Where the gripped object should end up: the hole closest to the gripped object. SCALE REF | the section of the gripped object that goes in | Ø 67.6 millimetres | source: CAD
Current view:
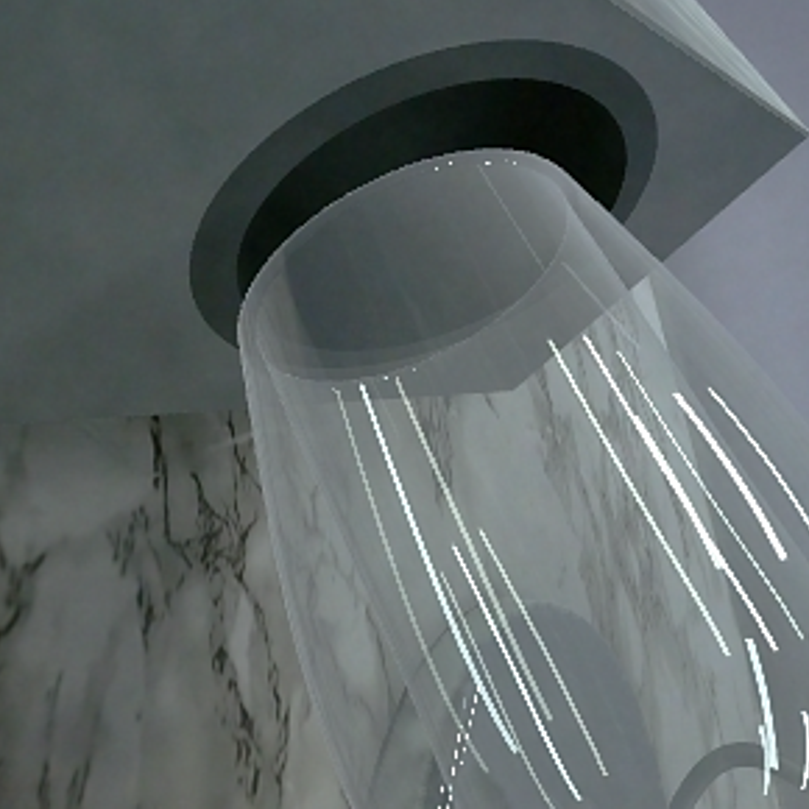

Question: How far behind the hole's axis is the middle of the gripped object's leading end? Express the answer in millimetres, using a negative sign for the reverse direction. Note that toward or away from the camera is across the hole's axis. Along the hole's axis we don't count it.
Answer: -3
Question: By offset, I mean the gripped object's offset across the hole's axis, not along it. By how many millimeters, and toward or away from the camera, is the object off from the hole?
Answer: 3 mm toward the camera.
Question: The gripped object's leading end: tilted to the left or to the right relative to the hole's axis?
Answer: Left
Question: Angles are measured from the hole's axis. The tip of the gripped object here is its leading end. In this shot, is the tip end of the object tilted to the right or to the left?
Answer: It's tilted to the left.
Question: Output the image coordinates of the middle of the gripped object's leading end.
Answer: (424,282)
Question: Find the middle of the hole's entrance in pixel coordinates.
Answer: (450,239)
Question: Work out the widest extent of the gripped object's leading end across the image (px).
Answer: 372 px
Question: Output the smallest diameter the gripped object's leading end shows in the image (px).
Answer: 190 px
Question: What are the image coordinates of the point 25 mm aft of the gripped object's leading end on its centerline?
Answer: (493,409)
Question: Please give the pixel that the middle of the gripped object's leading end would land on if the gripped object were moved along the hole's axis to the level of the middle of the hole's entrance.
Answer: (408,246)
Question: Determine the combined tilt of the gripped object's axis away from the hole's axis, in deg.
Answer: 4 degrees
